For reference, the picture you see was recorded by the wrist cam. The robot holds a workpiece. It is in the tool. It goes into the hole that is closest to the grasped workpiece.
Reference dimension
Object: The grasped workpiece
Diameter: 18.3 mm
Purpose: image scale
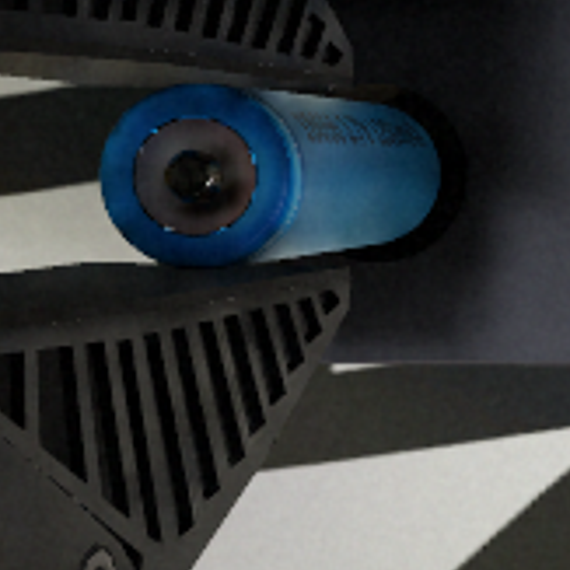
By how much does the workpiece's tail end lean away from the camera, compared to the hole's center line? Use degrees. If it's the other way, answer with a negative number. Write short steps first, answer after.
If it were straight, the workpiece would be seen about 18° from end-on
It's seen about 14° from end-on
Its tail end leans 18 - 14 = 4° towards the camera, so its leading end points away from the camera
Answer: -4

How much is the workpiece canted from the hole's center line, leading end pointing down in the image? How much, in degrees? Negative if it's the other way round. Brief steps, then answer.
Leading end at (369, 173)
50 mm back along its center line: (249, 175)
If it were straight, that would be at (211, 174)
The difference has a component of 1.3 px down in the image
At about 9.51 px/mm, that's 1.3 / 9.51 = 0.1 mm
Its tail end leans asin(0.1 / 50) = 0° that way
Answer: 0

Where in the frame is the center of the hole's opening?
(377, 173)

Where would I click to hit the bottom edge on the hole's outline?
(377, 262)

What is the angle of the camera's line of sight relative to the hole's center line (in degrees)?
18°

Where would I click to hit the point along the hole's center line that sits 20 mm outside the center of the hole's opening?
(323, 173)

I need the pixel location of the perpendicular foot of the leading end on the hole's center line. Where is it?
(366, 173)

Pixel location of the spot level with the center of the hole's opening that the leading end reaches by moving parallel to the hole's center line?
(380, 173)
